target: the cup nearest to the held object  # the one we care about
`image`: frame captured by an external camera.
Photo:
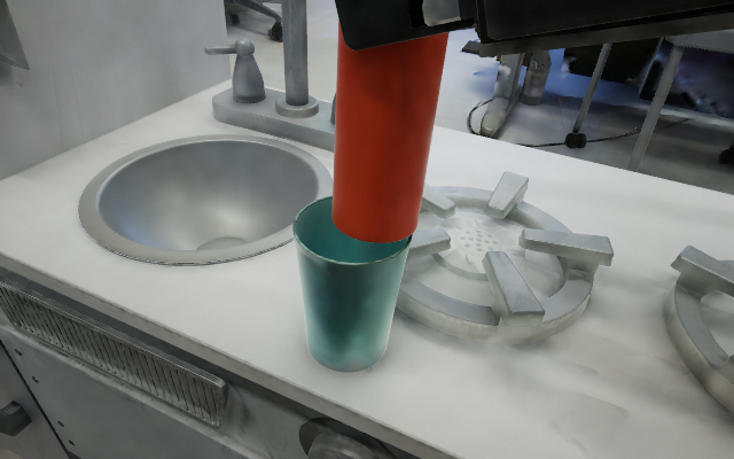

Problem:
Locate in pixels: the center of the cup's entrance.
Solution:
x=353, y=225
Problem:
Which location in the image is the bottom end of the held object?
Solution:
x=374, y=220
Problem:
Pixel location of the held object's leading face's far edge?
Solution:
x=375, y=199
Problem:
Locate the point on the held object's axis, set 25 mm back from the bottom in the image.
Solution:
x=380, y=162
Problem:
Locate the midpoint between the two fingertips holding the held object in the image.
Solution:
x=366, y=5
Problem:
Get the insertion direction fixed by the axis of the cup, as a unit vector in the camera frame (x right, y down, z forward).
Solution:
[-0.06, 0.80, 0.59]
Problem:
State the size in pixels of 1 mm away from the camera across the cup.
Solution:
1.5
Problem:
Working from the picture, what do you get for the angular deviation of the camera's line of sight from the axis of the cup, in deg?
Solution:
54.1 degrees
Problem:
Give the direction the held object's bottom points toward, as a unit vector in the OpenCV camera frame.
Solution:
[-0.07, 0.84, 0.53]
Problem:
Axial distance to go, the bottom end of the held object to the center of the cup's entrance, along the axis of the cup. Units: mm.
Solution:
2.0 mm
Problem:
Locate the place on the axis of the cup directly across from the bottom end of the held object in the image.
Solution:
x=353, y=221
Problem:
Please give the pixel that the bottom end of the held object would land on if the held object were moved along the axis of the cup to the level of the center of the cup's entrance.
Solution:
x=374, y=224
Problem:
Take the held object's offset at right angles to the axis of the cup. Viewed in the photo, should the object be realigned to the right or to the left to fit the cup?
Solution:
Left
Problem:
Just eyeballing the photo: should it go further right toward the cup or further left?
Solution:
It should go further left.
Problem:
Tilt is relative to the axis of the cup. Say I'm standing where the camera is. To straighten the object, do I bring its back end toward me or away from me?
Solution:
Toward
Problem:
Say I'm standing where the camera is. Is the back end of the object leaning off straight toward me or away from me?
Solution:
Away
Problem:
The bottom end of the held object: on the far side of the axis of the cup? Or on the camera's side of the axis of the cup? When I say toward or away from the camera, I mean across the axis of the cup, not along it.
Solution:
Far side
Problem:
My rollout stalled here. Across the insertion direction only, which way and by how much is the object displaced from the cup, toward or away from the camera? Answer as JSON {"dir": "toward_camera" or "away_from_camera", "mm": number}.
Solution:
{"dir": "away_from_camera", "mm": 2.0}
